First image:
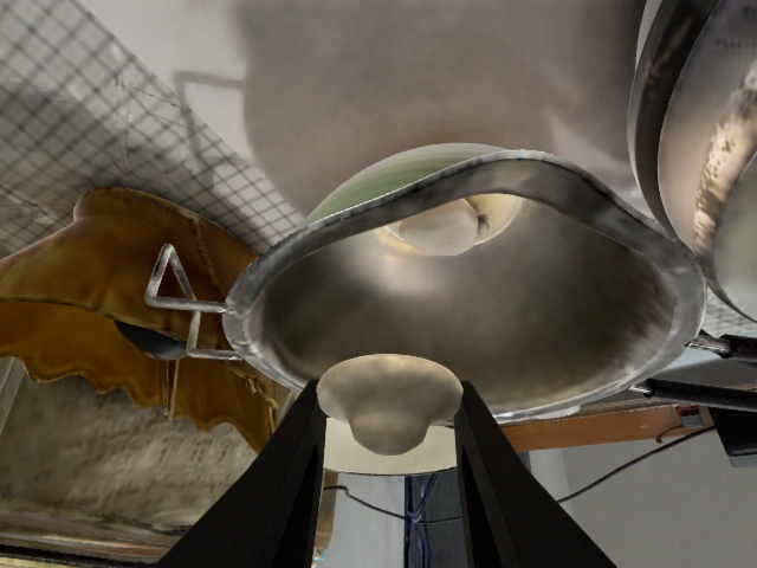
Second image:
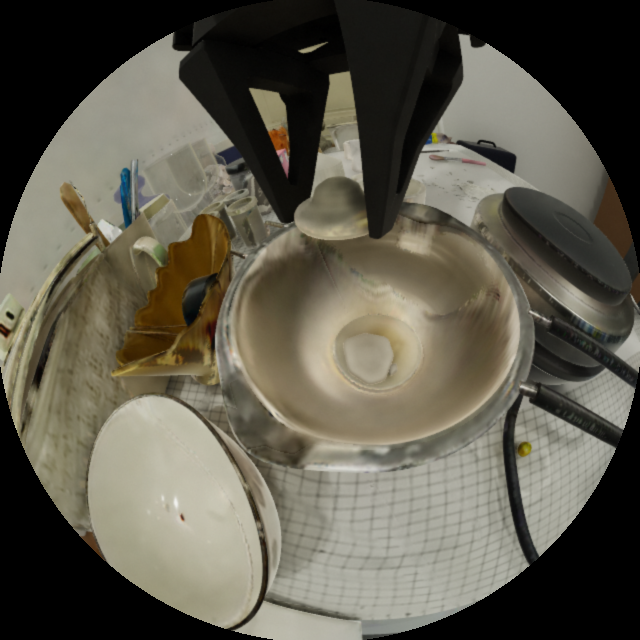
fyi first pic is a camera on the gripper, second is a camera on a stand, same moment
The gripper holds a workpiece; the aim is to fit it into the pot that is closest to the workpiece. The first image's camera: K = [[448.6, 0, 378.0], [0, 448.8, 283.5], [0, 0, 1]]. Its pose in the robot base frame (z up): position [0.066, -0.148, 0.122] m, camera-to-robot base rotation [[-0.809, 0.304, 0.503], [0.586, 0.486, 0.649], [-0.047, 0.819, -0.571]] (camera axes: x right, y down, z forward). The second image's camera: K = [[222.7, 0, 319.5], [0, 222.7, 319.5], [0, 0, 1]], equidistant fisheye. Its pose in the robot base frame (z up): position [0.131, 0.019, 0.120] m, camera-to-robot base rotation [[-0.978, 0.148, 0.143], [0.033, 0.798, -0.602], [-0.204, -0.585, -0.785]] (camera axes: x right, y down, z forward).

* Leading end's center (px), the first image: [389, 382]
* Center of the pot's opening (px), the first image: [453, 350]
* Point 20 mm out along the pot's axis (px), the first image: [457, 418]
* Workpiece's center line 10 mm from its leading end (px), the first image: [389, 422]
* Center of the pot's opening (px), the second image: [374, 278]
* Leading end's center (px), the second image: [341, 218]
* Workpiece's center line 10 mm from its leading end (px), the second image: [338, 195]
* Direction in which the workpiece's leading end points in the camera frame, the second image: [0.17, 0.60, 0.79]
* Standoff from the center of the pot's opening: 15.7 mm
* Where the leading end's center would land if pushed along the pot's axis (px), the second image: [346, 250]
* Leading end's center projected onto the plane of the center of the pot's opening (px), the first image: [391, 328]
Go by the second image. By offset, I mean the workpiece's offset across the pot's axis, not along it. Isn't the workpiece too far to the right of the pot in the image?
No
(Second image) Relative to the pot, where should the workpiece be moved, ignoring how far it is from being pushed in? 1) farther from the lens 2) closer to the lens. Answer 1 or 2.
2
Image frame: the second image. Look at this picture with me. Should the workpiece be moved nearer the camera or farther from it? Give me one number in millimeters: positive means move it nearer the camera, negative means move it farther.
+19.3 mm
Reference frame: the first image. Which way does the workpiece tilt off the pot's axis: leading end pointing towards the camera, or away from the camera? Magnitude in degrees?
1.4° away
